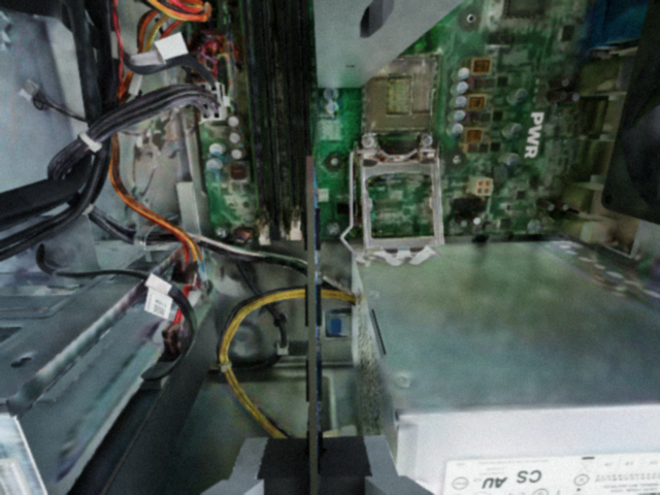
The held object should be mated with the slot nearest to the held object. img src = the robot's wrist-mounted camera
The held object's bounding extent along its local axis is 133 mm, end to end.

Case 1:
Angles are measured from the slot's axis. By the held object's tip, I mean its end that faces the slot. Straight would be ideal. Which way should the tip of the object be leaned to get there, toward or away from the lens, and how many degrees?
Toward the lens, 19°
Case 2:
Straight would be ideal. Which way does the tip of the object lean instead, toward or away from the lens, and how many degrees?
Away from the lens, 19°
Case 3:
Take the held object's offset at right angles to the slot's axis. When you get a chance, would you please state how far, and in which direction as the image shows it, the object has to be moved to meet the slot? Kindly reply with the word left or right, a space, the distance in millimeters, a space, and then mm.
right 12.4 mm
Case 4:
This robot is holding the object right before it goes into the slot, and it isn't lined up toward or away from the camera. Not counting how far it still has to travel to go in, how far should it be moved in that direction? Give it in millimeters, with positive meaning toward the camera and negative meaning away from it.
-1.6 mm
